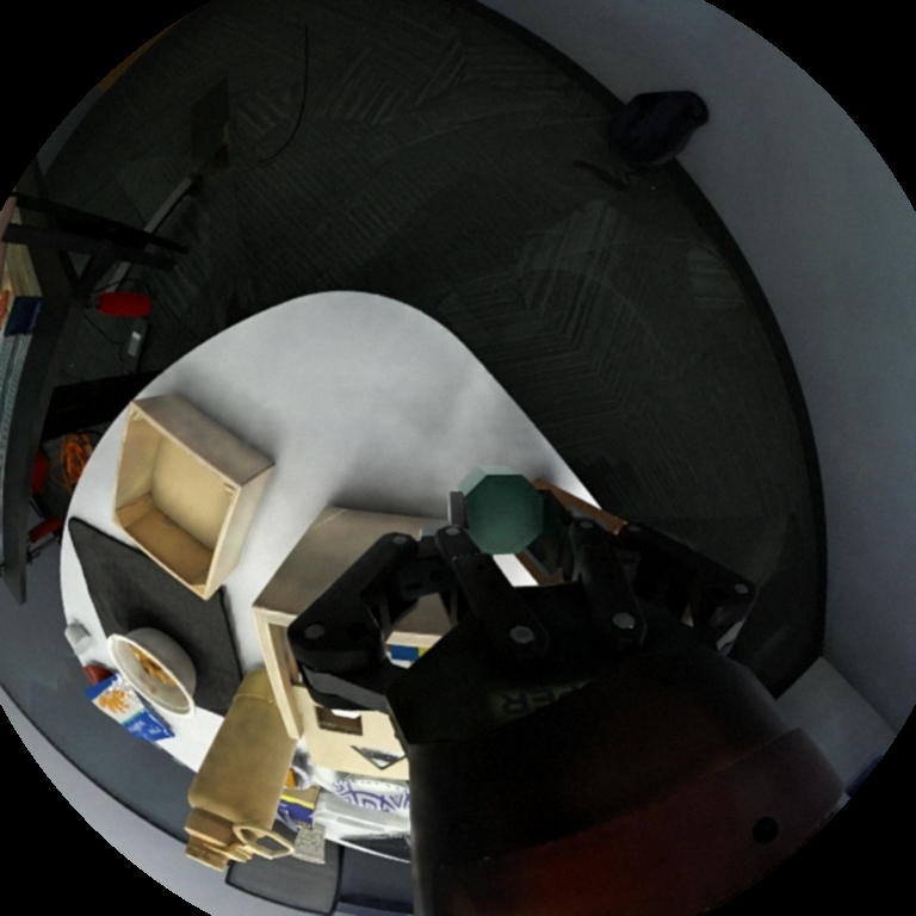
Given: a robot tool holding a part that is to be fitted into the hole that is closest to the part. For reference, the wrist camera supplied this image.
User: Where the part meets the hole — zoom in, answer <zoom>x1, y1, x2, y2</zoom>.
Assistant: <zoom>410, 430, 680, 700</zoom>
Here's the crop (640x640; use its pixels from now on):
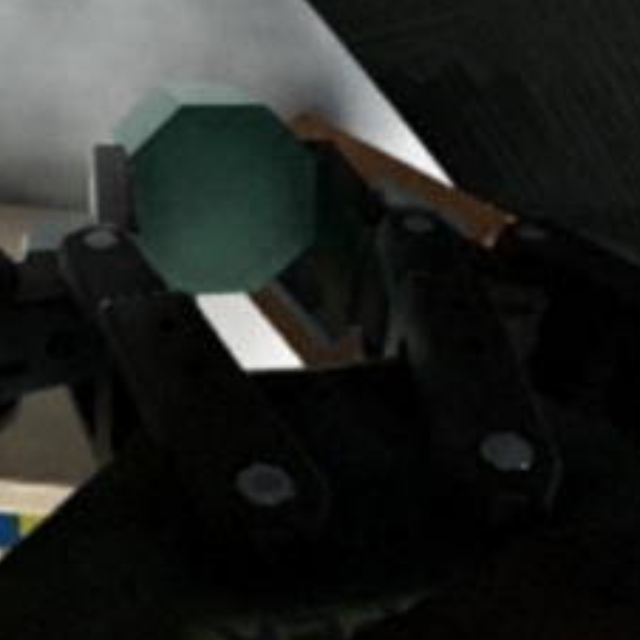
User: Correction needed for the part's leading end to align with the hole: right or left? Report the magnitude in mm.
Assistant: Right, 14.6 mm
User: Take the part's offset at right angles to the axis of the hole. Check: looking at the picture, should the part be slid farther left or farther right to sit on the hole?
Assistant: Farther right
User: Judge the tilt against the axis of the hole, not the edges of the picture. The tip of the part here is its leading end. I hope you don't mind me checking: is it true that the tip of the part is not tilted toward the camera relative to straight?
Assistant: No
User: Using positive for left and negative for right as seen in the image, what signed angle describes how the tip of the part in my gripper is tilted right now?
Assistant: -6°
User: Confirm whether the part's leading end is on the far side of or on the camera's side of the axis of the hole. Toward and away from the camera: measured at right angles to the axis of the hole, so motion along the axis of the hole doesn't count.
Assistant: Camera's side
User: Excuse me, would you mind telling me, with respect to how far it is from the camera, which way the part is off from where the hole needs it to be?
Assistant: Too near the camera
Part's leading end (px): (265, 237)
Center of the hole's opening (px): (359, 256)
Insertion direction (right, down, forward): [0.61, 0.76, 0.23]
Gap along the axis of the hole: 29.8 mm
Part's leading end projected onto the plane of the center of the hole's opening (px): (334, 324)
